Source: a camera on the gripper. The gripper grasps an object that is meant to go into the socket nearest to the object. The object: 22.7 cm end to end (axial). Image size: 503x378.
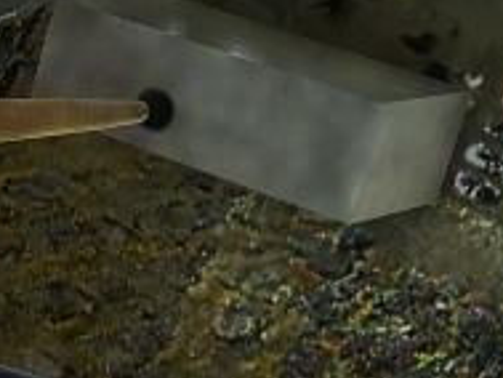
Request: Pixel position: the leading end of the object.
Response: [139, 111]
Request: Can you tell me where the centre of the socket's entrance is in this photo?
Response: [155, 110]
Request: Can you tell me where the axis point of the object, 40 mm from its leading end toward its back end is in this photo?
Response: [40, 118]
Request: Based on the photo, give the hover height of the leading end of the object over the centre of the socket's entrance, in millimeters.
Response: 1 mm
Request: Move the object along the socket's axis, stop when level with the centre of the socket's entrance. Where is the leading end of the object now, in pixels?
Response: [143, 110]
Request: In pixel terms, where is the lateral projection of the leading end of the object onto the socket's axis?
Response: [151, 110]
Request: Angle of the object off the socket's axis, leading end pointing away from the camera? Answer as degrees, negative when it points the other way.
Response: 6
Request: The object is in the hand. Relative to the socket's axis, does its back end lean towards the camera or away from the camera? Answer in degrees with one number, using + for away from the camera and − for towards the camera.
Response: -6
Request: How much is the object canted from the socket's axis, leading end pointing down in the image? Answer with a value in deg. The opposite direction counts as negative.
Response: 1
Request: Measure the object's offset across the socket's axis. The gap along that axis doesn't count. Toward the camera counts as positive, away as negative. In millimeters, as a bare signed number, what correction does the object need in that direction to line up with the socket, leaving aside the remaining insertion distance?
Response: 2
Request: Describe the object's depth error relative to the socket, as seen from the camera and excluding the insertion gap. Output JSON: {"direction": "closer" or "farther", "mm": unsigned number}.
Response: {"direction": "farther", "mm": 2}
